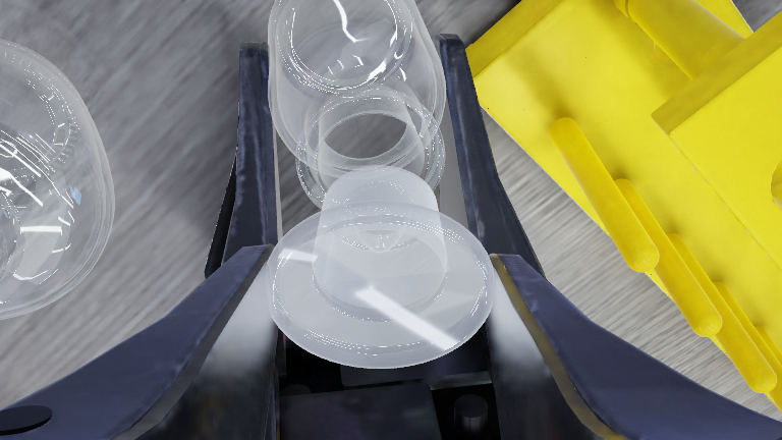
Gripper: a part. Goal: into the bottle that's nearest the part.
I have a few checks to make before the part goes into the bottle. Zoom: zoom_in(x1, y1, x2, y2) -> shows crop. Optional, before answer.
zoom_in(150, 0, 590, 440)
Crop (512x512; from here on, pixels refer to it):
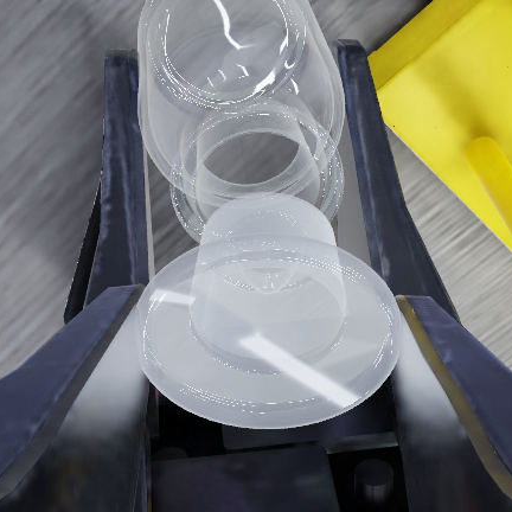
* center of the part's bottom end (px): (268, 244)
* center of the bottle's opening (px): (258, 190)
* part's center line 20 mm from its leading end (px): (267, 336)
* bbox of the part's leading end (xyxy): [200, 191, 335, 292]
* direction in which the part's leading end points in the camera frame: [-0.01, -0.68, 0.74]
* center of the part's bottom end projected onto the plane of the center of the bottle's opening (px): (250, 156)
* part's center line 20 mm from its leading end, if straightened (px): (284, 321)
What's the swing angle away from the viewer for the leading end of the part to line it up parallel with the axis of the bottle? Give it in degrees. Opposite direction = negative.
7
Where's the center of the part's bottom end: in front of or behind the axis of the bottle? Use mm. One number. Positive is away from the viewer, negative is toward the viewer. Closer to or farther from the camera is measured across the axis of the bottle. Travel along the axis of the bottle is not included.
-7.5
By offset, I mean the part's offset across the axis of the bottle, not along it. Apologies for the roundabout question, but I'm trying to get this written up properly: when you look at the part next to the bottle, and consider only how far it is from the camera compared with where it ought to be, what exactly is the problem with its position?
It's too close to the camera
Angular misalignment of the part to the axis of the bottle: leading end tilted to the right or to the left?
right
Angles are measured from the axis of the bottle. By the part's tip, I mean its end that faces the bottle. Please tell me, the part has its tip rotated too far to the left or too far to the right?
Too far to the right.
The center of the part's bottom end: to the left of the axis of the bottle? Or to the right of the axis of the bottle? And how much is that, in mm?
left, 0.3 mm
